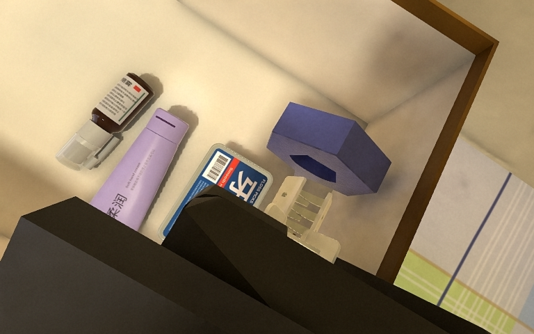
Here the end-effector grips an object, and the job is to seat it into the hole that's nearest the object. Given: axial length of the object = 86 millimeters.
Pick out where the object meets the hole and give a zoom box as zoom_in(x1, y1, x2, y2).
zoom_in(270, 120, 390, 240)
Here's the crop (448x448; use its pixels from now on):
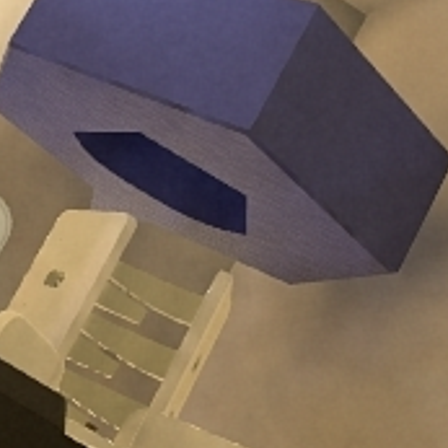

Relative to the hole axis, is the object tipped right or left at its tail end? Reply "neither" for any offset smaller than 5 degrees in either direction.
neither

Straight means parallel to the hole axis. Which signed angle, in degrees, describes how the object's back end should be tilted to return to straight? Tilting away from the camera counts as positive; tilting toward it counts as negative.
+4°

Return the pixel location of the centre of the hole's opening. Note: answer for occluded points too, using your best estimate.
(166, 179)

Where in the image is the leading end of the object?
(155, 253)

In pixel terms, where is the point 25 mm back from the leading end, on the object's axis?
(85, 385)

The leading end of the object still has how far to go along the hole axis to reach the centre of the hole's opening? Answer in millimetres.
12.1 mm

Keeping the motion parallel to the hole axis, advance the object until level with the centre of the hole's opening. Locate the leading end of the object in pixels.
(189, 192)

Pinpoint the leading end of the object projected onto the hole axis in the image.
(132, 240)

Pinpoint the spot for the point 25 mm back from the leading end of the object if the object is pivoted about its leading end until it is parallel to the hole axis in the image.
(82, 385)
